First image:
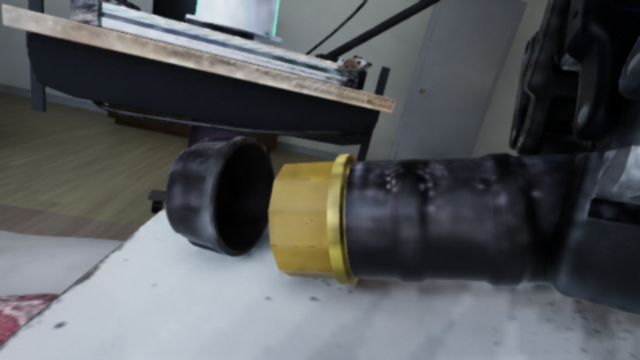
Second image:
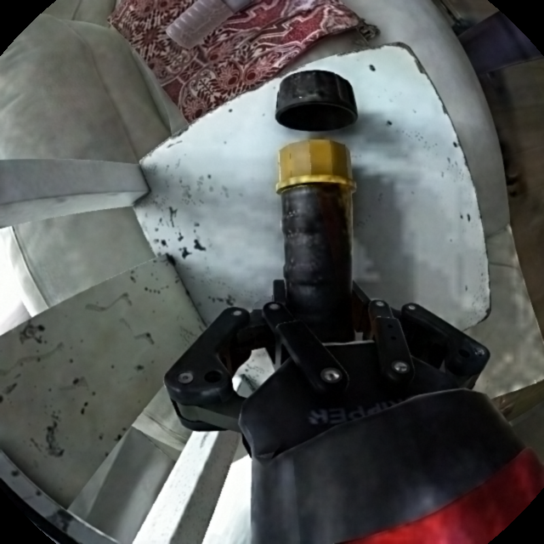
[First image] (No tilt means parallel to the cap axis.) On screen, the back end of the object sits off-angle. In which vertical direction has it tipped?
Up
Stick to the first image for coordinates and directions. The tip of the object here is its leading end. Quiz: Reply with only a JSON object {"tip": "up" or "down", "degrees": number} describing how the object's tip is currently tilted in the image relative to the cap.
{"tip": "down", "degrees": 7}
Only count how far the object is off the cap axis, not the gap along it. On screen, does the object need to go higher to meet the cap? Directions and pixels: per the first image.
Yes
